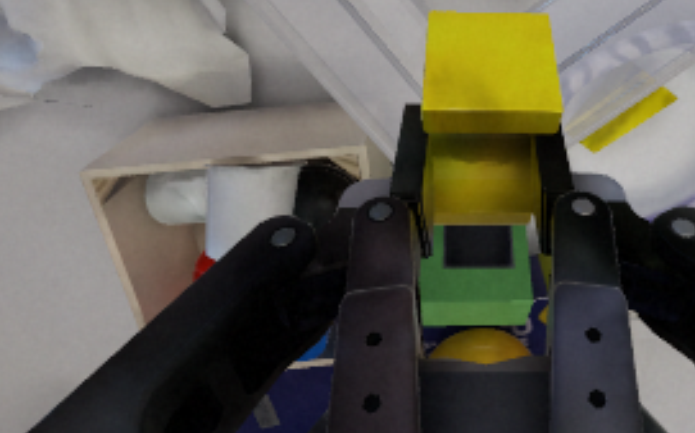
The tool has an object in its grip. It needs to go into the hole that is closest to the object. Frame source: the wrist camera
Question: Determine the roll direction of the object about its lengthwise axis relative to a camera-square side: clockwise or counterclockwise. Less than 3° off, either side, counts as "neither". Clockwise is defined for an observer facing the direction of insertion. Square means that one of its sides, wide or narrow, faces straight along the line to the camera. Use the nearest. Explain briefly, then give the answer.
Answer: Across its leading end, its midline runs from (432, 179) to (526, 180)
Square to the camera, that would run from (433, 175) to (526, 184)
So it's rolled about 6° counterclockwise
So: Counterclockwise

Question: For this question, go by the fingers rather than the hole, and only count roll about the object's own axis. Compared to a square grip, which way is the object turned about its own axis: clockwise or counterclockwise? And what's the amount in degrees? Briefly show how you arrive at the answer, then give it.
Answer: Across its leading end, its midline runs from (432, 179) to (526, 180)
Square in the fingers, that would run from (432, 179) to (526, 180)
So it's rolled about 0°
So: 0°

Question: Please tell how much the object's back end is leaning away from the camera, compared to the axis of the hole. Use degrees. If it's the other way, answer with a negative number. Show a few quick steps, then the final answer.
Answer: If it were straight, the object would be seen about 31° from end-on
It's seen about 28° from end-on
Its back end leans 31 - 28 = 3° toward the camera, so its leading end points away from the camera
So: -3

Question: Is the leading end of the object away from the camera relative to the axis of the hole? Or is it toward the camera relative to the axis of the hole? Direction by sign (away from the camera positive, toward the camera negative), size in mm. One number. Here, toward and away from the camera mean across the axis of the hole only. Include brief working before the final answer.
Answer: Leading end at (479, 179), hole at (477, 233)
Gap along the axis ≈ 89.9 mm
Pushed straight in, it lands at (468, 286)
Its miss has a component of 53.1 px toward the camera
Scale that way ≈ 2.12 px/mm
Offset = 53.1 / 2.12 = 25.0 mm
So: -25.0

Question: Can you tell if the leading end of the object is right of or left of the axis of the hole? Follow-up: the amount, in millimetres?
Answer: Left, 1.6 mm

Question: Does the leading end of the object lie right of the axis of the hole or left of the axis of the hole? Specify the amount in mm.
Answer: Left, 1.6 mm
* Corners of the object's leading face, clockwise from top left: (434, 139), (522, 139), (530, 225), (430, 225)
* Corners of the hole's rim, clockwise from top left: (446, 204), (507, 204), (511, 265), (445, 265)
